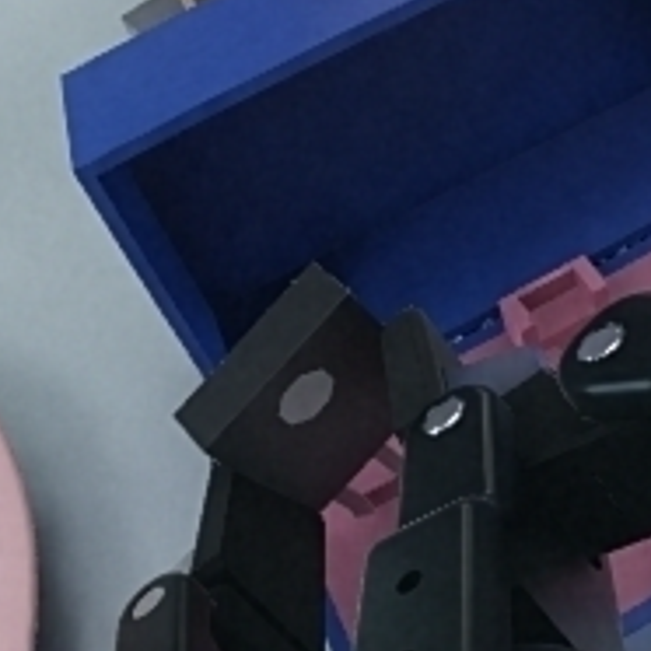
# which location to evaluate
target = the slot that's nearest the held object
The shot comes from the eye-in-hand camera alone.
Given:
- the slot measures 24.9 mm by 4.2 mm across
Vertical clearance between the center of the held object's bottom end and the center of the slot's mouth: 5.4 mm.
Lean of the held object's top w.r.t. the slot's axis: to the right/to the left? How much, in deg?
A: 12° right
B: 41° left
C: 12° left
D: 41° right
C
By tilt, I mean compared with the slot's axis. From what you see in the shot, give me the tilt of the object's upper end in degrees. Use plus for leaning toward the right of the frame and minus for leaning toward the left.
-12°
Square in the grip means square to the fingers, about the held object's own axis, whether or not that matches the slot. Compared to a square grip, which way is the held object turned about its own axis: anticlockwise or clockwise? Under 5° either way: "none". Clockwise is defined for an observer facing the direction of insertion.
Anticlockwise
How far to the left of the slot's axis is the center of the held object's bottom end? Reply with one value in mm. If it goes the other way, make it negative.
-0.9
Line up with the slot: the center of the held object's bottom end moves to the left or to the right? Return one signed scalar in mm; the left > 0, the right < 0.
0.9
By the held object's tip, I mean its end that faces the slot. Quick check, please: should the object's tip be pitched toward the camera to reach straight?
Yes
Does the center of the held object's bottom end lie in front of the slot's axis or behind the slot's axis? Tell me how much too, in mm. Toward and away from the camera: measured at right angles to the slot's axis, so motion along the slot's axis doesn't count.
1.6 mm in front
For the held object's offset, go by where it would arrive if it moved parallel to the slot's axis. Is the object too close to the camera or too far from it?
Too close
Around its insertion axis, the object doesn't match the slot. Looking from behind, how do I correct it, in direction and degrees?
Clockwise by 16°
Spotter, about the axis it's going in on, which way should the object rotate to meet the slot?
Clockwise
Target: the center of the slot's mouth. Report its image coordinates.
(407, 481)
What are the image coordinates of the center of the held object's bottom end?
(408, 472)
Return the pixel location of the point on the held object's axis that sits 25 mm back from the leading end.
(349, 426)
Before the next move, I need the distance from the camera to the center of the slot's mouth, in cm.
18.4 cm
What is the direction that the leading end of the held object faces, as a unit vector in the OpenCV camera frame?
[0.47, 0.47, 0.75]
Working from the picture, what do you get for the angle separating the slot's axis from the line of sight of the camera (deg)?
31
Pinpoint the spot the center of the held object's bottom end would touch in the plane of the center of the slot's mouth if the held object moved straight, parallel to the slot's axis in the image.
(414, 485)
